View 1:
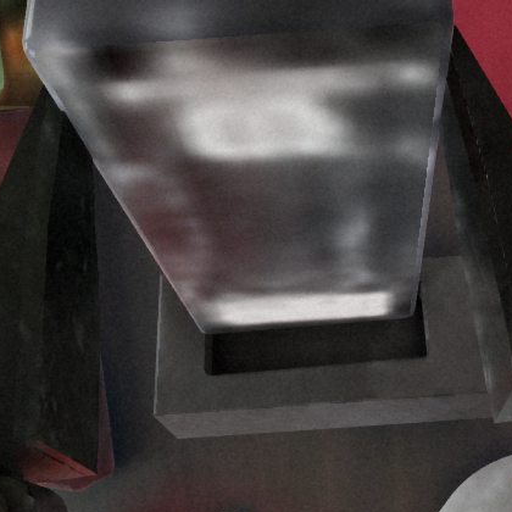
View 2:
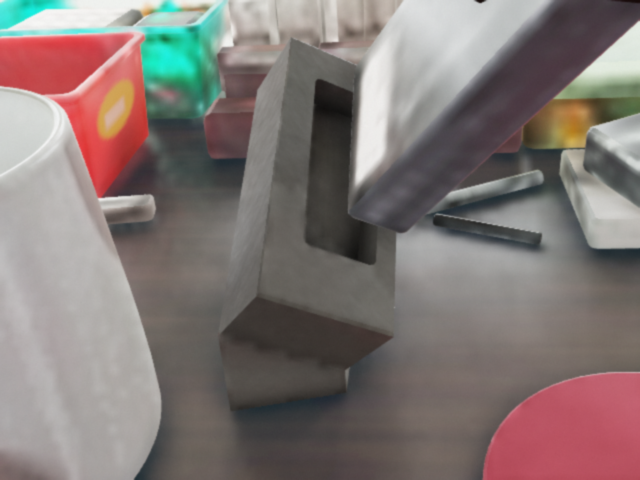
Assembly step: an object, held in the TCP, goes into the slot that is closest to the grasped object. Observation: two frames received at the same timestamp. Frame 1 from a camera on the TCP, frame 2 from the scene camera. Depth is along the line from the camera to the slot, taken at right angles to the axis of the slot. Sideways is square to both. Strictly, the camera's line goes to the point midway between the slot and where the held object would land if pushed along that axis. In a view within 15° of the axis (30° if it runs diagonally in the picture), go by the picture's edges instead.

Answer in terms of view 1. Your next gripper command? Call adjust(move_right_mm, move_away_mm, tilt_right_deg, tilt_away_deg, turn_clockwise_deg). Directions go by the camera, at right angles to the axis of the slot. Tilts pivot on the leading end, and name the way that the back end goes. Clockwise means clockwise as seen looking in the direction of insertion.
adjust(0.7, -4.6, 0, 1, 0)
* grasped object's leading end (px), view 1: (307, 296)
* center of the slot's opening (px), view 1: (316, 326)
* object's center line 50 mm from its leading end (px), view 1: (287, 205)
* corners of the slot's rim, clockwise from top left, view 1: (205, 293), (423, 279), (431, 360), (203, 376)
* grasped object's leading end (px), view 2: (375, 149)
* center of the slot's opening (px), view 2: (344, 166)
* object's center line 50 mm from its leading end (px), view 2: (482, 27)
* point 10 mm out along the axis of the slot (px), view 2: (361, 147)
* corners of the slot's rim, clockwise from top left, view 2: (316, 77), (382, 104), (375, 267), (298, 241)
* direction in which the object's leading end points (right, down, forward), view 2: [-0.43, 0.46, 0.78]
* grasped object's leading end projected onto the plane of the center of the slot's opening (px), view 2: (358, 168)
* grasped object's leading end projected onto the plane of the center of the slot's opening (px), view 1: (310, 311)
